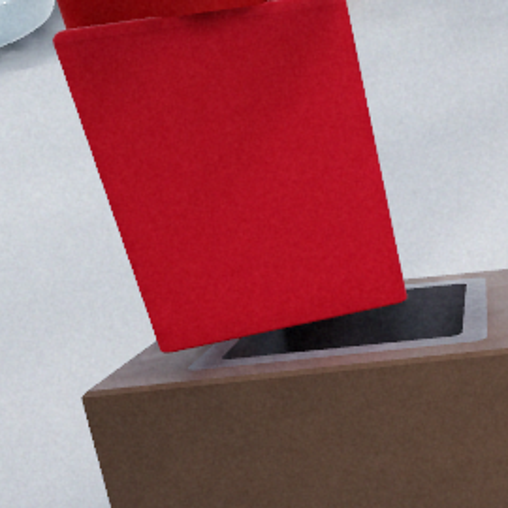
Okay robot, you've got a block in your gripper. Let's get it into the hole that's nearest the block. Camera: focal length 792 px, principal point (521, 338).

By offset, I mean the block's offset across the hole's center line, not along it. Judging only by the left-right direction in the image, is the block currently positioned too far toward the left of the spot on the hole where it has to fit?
Yes
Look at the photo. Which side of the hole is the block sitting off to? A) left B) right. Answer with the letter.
A
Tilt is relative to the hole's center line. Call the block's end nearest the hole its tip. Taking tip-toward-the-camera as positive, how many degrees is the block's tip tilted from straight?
-6 degrees
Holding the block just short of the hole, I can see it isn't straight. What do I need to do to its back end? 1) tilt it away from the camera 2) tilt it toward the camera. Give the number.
1
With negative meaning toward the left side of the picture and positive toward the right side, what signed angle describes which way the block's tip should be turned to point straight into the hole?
-4°
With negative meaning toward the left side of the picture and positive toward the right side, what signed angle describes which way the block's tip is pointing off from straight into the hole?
+4°
